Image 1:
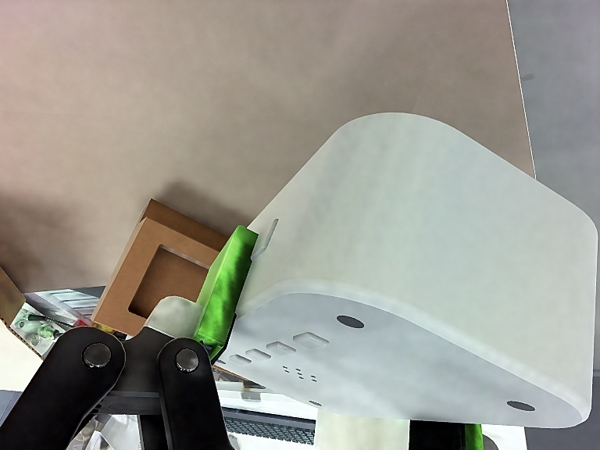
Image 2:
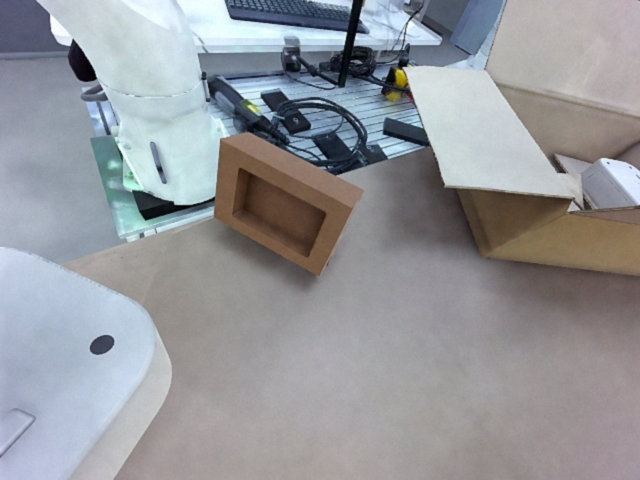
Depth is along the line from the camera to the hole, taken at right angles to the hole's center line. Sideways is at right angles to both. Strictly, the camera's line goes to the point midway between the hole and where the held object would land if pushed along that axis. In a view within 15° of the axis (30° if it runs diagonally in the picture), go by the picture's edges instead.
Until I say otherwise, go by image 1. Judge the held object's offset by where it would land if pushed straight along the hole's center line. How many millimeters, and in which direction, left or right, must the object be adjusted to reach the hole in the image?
5.9 mm, left

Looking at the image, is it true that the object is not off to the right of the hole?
No

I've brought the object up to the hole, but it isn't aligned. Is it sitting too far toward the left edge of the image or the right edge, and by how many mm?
The right edge, 5.9 mm

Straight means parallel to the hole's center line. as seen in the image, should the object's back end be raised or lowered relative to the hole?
it should be lowered.

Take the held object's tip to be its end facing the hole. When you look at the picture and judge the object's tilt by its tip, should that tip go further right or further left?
The tip should go further left.

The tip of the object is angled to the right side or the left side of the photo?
It is angled to the right side.

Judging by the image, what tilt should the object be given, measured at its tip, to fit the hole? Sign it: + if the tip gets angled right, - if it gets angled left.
-2.9°

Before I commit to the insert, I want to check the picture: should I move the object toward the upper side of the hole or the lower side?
Move it toward the upper side in the picture.

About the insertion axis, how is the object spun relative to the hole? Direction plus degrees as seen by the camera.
CW 2.8°

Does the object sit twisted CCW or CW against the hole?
It sits twisted 2.8° CW.

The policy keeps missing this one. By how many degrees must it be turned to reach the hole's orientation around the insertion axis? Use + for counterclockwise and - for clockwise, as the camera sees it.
2.8°
